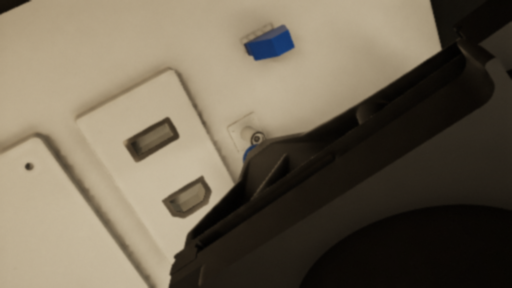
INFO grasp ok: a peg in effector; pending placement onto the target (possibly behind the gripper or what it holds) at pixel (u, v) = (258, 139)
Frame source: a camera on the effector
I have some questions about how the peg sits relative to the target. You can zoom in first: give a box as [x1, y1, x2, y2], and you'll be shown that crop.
[210, 80, 310, 180]
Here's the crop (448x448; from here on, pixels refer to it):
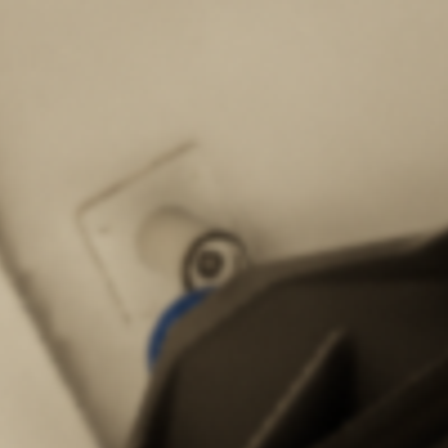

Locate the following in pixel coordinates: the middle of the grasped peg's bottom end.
(210, 351)

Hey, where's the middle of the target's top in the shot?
(217, 268)

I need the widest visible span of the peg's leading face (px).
137 px

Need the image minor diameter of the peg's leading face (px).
125 px

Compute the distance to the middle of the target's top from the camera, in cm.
21.3 cm

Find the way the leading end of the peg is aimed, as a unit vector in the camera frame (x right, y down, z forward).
[-0.31, -0.23, 0.92]

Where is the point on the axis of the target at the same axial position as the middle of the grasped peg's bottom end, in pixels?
(267, 298)

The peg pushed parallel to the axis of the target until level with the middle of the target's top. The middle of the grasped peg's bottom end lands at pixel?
(163, 318)

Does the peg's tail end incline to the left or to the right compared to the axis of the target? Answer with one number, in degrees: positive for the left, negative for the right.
+5

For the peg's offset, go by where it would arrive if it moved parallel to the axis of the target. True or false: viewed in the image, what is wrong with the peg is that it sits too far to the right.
False

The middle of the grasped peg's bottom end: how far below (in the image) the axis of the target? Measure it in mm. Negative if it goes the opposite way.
+5.2

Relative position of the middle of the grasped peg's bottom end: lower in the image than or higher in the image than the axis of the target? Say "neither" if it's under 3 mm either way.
Lower

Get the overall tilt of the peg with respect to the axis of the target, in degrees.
5 degrees
